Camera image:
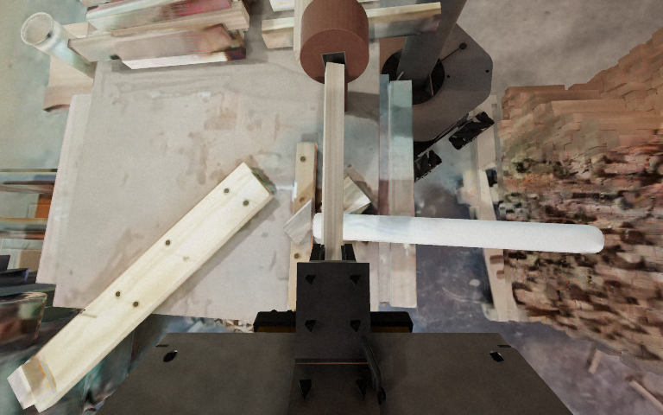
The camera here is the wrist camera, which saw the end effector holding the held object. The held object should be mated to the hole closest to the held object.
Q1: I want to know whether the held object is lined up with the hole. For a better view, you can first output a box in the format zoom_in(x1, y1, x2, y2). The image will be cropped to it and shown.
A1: zoom_in(260, 20, 370, 130)
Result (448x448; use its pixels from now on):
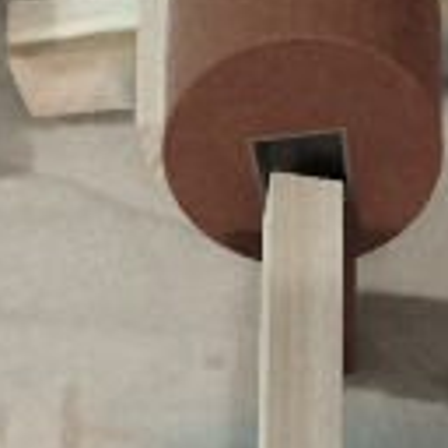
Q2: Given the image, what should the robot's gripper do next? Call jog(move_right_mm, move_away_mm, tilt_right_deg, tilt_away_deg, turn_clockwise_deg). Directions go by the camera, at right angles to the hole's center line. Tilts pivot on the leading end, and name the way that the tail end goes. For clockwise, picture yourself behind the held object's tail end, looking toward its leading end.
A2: jog(-0.1, -0.3, 0, 0, -18)
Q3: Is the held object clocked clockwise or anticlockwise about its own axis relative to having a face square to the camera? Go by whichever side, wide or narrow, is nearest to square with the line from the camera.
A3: clockwise
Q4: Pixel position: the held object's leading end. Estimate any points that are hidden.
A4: (302, 201)
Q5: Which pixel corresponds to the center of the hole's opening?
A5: (302, 171)
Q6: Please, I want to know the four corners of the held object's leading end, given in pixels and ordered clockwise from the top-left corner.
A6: (271, 170), (343, 181), (329, 230), (262, 221)
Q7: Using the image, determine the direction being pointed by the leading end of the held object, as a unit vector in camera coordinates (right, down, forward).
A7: [0.02, -0.99, 0.12]
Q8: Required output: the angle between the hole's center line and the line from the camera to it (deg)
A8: 48
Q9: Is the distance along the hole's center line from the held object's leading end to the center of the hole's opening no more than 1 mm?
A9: no
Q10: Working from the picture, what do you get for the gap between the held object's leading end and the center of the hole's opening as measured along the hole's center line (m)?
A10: 0.0083
